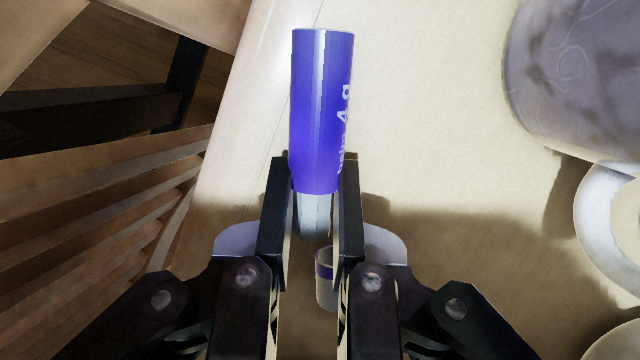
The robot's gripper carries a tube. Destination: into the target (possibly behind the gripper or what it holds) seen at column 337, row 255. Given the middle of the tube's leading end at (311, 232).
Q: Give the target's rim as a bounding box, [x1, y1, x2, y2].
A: [318, 246, 356, 266]
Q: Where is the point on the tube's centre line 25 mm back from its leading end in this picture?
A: (315, 164)
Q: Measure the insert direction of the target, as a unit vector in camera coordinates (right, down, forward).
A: [0.02, 0.95, 0.30]
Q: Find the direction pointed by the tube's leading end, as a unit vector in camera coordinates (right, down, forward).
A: [-0.07, 0.94, 0.34]
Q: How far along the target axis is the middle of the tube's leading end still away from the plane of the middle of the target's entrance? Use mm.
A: 15.2 mm
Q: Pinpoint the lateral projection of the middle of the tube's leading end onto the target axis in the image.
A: (337, 220)
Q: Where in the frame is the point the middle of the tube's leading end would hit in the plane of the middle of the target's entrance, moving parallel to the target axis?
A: (312, 270)
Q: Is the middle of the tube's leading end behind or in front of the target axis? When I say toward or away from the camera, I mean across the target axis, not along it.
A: in front
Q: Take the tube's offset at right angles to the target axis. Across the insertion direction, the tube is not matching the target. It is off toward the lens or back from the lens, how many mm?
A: Toward the lens, 9.8 mm.
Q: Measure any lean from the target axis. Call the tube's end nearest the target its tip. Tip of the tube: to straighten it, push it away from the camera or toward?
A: Toward
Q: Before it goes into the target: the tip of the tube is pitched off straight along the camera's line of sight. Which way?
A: Away from the lens
